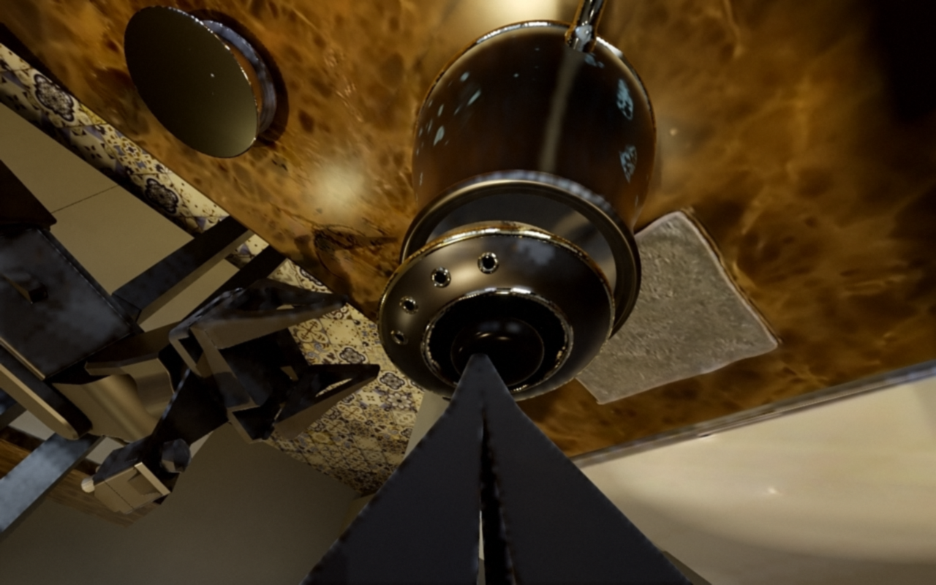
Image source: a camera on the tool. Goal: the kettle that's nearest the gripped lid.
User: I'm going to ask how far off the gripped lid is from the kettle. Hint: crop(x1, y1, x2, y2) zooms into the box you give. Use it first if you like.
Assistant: crop(170, 0, 620, 450)
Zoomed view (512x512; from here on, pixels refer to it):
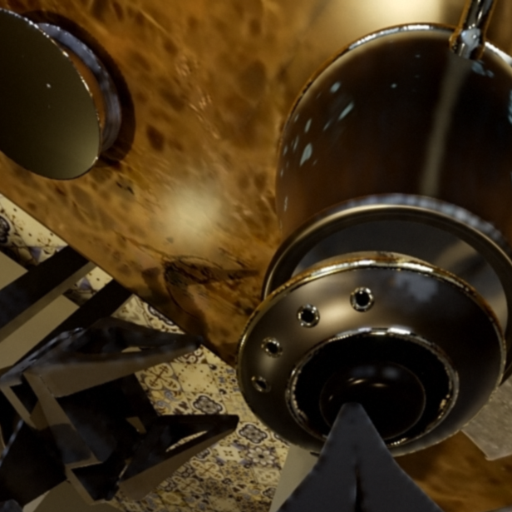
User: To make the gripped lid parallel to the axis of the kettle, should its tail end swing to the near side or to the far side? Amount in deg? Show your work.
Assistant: If it were straight, the gripped lid would be seen about 41° from end-on
It's seen about 40° from end-on
Its tail end leans 41 - 40 = 1° to the near side, so its leading end points to the far side
Answer: Far side, 1 degree
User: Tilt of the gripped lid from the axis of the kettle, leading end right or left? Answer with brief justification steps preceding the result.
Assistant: Leading end at [366, 347]
20 mm back along its center line: [371, 392]
If it were straight, that would be at [358, 392]
The difference has a component of 12.5 px right
At about 3.47 px/mm, that's 12.5 / 3.47 = 3.6 mm
Its tail end leans asin(3.6 / 20) = 10° that way, so its leading end points left
Answer: Left
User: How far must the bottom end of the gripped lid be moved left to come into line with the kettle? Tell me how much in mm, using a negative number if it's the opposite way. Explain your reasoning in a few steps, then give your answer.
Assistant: Leading end at [366, 347], kettle at [389, 333]
Gap along the axis ≈ 7.7 mm
Pushed straight in, it lands at [369, 332]
Its miss has a component of 20.3 px left
Scale that way ≈ 2.95 px/mm
Offset = 20.3 / 2.95 = 6.9 mm
Answer: -6.9
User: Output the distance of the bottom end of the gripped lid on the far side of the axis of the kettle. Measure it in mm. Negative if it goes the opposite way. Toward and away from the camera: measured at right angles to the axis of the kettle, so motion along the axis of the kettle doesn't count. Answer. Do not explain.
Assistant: 1.2
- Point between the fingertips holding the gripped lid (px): [351, 420]
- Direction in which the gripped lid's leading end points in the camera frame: [-0.01, -0.62, 0.79]
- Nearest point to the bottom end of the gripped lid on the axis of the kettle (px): [387, 347]
